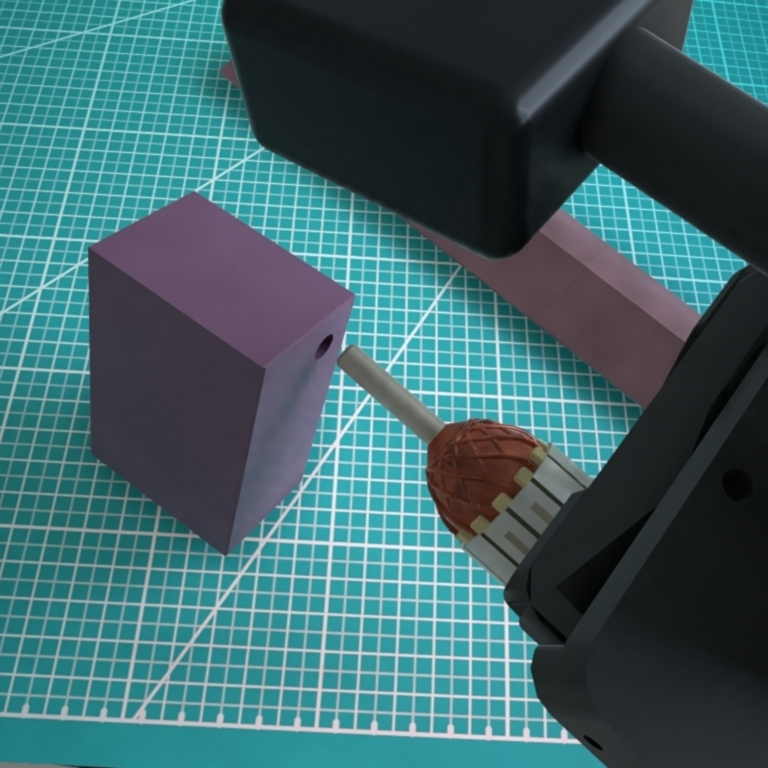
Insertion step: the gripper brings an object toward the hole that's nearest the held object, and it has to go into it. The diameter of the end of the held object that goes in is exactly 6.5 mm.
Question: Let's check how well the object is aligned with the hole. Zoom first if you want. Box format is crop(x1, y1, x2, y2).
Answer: crop(310, 290, 490, 470)
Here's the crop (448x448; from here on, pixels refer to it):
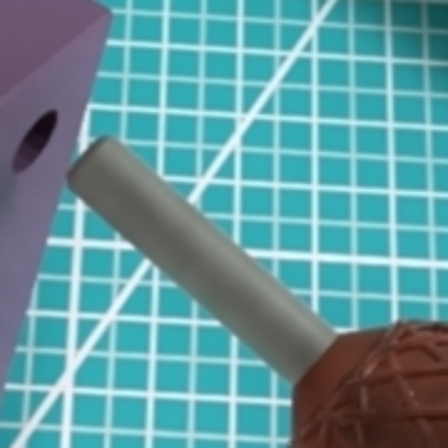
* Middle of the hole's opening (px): [35, 141]
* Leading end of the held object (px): [83, 155]
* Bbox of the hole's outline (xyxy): [11, 109, 58, 174]
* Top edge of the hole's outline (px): [56, 109]
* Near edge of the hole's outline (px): [24, 135]
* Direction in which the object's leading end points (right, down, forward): [-0.75, -0.66, 0.05]
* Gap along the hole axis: 5.6 mm
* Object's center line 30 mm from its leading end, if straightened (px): [352, 334]
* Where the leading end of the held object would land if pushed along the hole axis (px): [35, 123]
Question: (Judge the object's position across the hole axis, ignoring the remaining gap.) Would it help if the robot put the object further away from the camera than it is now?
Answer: Yes
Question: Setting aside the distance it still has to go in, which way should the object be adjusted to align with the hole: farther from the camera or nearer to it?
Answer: Farther
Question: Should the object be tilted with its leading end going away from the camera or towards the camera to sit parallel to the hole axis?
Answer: Away
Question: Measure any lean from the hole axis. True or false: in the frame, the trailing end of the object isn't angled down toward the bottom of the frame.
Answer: False
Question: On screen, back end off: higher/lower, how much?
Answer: Lower, 8°
